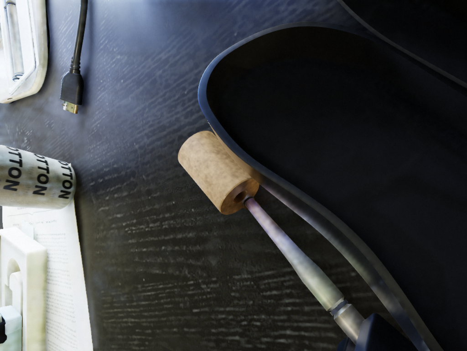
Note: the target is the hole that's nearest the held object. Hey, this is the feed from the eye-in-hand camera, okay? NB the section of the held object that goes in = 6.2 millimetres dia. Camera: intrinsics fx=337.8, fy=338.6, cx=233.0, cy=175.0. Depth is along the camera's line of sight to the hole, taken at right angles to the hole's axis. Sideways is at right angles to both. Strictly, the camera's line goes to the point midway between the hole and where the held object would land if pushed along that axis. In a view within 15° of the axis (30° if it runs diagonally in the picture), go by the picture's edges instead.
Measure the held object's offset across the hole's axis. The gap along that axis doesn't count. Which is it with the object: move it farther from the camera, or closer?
Move it closer to the camera, 7.7 mm.
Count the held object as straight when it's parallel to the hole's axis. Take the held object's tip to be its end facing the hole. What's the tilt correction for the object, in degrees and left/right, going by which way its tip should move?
2° left
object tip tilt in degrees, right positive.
2
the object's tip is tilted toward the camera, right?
yes
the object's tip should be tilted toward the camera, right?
no
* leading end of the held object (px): [247, 200]
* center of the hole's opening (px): [240, 197]
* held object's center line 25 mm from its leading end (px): [281, 239]
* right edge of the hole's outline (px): [246, 191]
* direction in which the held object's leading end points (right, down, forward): [-0.58, -0.68, 0.45]
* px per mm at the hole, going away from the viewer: 0.9
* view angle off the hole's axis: 65°
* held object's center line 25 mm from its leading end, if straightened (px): [282, 238]
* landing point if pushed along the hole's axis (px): [247, 199]
